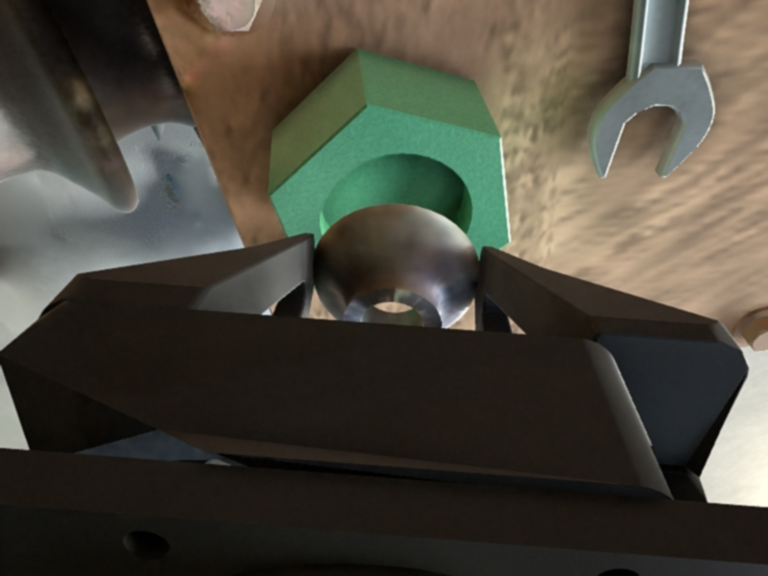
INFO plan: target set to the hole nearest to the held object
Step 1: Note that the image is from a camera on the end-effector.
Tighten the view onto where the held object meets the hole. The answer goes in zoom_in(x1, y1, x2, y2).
zoom_in(260, 100, 550, 390)
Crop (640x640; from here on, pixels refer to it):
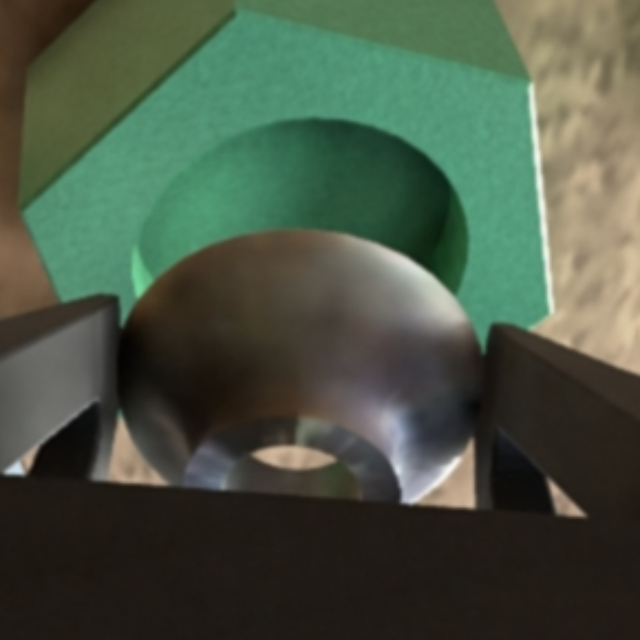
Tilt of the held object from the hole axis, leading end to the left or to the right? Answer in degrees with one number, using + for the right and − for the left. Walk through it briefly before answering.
Leading end at [299, 368]
10 mm back along its center line: [295, 427]
If it were straight, that would be at [310, 427]
The difference has a component of 14.0 px to the left
At about 8.9 px/mm, that's 14.0 / 8.9 = 1.6 mm
Its back end leans asin(1.6 / 10) = 9° that way, so its leading end points to the right
Final answer: 9
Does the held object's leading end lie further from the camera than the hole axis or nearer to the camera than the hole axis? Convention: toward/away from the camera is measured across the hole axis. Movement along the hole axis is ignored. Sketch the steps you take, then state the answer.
Leading end at [299, 368], hole at [301, 266]
Gap along the axis ≈ 23.7 mm
Pushed straight in, it lands at [279, 248]
Its miss has a component of 21.8 px nearer to the camera
Scale that way ≈ 6.07 px/mm
Offset = 21.8 / 6.07 = 3.6 mm
Final answer: nearer
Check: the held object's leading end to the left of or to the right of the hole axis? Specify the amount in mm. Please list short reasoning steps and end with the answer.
Leading end at [299, 368], hole at [301, 266]
Gap along the axis ≈ 23.7 mm
Pushed straight in, it lands at [279, 248]
Its miss has a component of 19.0 px to the left
Scale that way ≈ 7.6 px/mm
Offset = 19.0 / 7.6 = 2.5 mm
Final answer: left, 2.5 mm
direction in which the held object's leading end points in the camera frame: [0.06, -0.69, 0.72]
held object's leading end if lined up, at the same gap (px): [324, 386]
